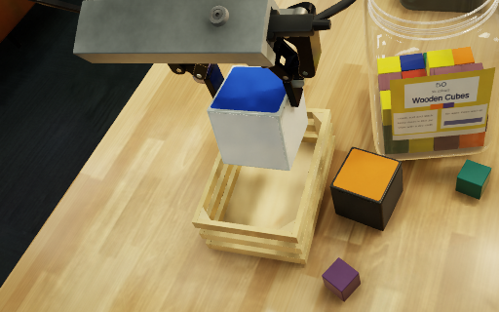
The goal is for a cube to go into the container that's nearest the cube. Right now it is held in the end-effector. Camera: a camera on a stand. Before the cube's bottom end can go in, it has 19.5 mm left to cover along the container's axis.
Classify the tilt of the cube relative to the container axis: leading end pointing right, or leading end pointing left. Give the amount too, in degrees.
5° left

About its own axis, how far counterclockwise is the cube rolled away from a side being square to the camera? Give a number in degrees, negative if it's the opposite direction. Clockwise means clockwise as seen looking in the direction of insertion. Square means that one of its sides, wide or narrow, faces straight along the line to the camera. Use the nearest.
-26

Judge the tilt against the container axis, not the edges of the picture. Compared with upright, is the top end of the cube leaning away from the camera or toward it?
away

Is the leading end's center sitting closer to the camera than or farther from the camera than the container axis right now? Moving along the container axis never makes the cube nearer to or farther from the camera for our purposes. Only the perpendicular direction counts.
farther

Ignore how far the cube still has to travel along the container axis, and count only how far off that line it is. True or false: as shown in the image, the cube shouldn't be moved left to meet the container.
False

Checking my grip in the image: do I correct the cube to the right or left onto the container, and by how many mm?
Left, 10 mm

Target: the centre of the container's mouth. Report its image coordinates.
(263, 163)

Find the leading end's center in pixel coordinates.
(266, 143)

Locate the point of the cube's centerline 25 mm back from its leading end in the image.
(262, 125)

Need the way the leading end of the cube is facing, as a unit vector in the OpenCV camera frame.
[0.19, 0.71, 0.68]

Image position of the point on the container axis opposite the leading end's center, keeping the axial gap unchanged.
(259, 152)

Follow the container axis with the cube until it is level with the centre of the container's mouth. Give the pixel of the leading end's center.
(270, 154)
